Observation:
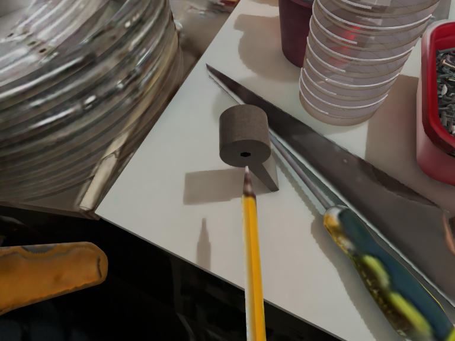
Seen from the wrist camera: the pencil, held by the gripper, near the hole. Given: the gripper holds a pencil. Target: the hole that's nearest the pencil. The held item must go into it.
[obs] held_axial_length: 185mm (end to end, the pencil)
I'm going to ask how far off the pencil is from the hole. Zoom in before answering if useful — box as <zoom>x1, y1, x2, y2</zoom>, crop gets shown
<zoom>200, 120, 300, 220</zoom>
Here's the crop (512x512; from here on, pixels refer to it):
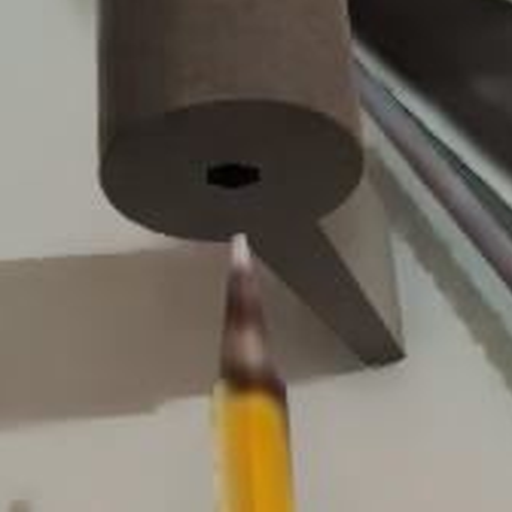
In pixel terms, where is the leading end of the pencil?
(239,236)
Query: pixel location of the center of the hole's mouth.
(232,176)
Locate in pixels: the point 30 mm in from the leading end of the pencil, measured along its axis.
(250,436)
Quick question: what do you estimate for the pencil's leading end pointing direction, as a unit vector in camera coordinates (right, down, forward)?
[-0.02, -0.87, 0.50]
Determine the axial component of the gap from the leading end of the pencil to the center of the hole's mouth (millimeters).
14.0 mm
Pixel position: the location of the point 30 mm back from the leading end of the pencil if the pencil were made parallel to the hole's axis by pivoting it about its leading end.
(253,435)
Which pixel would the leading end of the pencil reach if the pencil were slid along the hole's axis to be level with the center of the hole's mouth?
(233,153)
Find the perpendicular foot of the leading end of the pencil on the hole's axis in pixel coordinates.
(237,258)
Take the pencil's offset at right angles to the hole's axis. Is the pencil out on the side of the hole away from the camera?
No
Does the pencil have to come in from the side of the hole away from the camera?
No
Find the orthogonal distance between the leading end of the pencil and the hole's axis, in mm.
6.0 mm
